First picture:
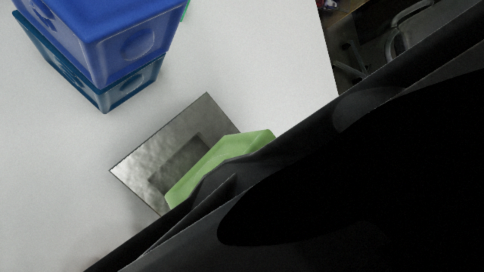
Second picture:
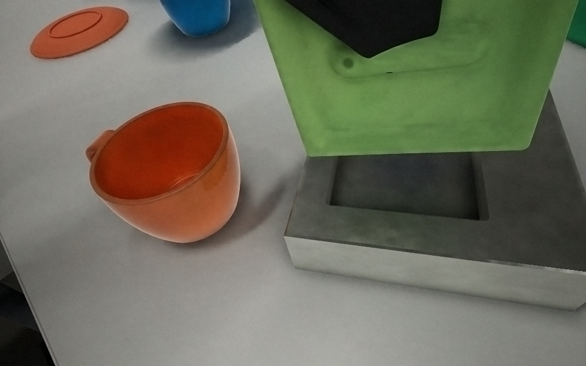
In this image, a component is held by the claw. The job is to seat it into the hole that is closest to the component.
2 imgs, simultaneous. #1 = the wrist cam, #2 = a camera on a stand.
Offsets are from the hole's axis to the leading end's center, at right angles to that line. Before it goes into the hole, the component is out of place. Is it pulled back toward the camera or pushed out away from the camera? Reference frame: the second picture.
Pulled back

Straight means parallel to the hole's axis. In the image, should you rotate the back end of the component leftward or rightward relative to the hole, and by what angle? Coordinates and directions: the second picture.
Rightward, 7°

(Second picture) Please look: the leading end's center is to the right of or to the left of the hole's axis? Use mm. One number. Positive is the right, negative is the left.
-1.8

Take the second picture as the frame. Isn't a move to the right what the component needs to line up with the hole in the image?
Yes
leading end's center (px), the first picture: [223, 189]
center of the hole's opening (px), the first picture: [198, 176]
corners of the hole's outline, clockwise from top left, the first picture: [146, 179], [199, 130], [239, 174], [197, 226]
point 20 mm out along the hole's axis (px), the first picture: [207, 177]
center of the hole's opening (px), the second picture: [404, 155]
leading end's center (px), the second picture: [406, 91]
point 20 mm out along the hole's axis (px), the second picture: [409, 117]
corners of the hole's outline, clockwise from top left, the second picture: [344, 109], [475, 113], [489, 221], [323, 204]
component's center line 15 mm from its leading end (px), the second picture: [405, 46]
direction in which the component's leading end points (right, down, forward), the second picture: [0.27, 0.62, 0.74]
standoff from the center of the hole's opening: 37.4 mm
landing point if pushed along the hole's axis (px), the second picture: [397, 171]
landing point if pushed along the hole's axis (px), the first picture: [203, 185]

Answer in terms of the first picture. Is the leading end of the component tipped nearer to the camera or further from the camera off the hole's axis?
further

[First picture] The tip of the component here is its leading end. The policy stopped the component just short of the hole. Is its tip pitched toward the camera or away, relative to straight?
Its tip is pitched away from the camera.
